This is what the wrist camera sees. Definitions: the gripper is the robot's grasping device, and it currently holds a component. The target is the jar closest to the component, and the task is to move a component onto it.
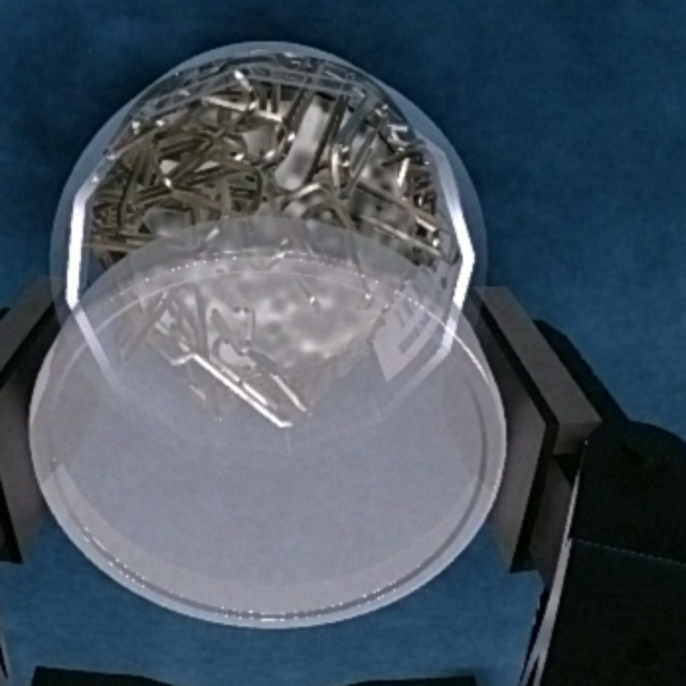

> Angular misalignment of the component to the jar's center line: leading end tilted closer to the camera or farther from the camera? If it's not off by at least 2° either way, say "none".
Closer
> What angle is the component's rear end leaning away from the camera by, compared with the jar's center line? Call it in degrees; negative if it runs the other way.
+4
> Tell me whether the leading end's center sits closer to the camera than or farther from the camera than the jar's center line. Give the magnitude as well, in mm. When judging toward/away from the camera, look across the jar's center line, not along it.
Farther, 18.9 mm
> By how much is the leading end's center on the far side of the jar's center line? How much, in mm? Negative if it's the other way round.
+18.9
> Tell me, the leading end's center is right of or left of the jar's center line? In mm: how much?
Left, 1.6 mm
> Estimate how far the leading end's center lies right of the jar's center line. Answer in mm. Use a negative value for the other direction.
-1.6
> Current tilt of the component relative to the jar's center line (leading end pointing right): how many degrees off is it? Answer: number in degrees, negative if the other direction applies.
+4
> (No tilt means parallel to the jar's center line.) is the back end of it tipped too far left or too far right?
left
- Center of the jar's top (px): [270, 277]
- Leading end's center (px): [267, 431]
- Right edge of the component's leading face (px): [491, 421]
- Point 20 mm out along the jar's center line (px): [276, 348]
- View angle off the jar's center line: 20°
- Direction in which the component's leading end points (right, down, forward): [-0.06, -0.43, 0.90]
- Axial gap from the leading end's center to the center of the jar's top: 4.4 mm
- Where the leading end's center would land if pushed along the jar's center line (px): [266, 413]
